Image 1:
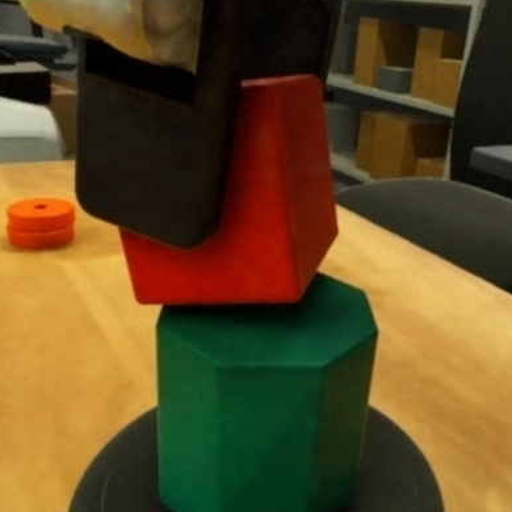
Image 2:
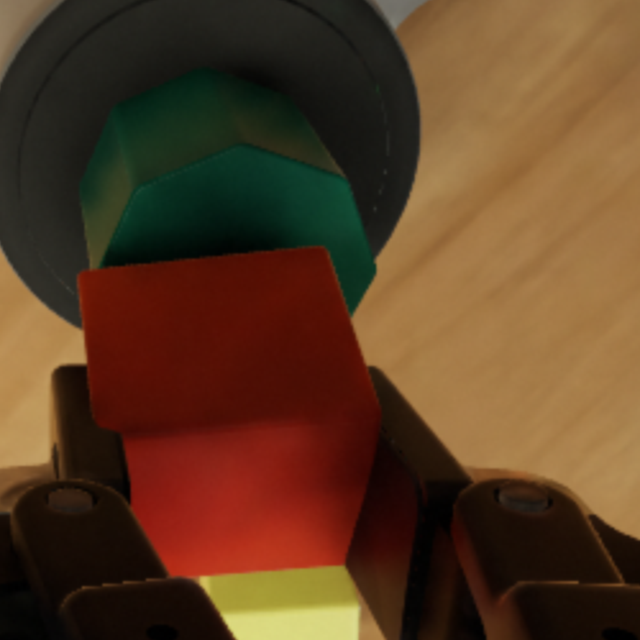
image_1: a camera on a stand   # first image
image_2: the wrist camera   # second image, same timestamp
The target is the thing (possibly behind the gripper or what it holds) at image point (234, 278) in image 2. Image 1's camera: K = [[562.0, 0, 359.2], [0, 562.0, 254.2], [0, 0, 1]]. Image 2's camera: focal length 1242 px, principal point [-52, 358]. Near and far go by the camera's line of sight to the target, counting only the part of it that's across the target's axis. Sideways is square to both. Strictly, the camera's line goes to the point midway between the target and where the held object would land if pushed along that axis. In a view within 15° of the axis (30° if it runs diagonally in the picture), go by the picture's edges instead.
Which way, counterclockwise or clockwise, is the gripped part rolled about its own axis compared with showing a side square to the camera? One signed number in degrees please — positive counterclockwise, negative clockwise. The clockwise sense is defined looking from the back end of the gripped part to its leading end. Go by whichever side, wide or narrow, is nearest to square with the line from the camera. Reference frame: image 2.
-8

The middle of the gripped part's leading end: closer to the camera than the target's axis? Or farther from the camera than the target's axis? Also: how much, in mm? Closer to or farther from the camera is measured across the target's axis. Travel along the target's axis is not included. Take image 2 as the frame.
Farther, 5 mm

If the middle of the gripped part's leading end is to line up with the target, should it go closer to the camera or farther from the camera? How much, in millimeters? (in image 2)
Closer, 5 mm

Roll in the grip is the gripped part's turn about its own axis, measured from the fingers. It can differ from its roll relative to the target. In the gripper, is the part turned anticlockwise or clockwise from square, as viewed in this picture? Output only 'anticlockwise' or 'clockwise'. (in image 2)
anticlockwise

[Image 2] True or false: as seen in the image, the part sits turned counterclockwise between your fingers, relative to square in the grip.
True

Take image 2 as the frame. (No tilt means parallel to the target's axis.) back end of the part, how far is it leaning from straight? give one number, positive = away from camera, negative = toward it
+12°

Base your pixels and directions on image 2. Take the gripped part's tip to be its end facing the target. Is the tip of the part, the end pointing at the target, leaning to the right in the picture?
Yes

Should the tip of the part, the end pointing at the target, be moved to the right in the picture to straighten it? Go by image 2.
No

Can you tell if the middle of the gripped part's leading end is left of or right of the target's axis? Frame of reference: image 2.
Left

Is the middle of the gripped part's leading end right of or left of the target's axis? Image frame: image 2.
Left
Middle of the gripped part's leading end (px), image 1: [249, 268]
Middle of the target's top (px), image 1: [271, 305]
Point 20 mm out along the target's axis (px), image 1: [278, 199]
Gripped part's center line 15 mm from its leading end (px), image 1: [235, 189]
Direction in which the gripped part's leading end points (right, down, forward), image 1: [0.09, 0.94, 0.33]
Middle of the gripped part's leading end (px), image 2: [201, 334]
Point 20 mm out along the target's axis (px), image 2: [259, 345]
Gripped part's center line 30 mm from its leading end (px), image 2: [233, 490]
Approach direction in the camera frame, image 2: [0.04, -0.49, 0.87]
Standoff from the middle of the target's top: 4 mm
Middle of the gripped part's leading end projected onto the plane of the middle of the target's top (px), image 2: [197, 321]
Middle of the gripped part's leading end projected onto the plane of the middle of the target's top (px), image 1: [248, 287]
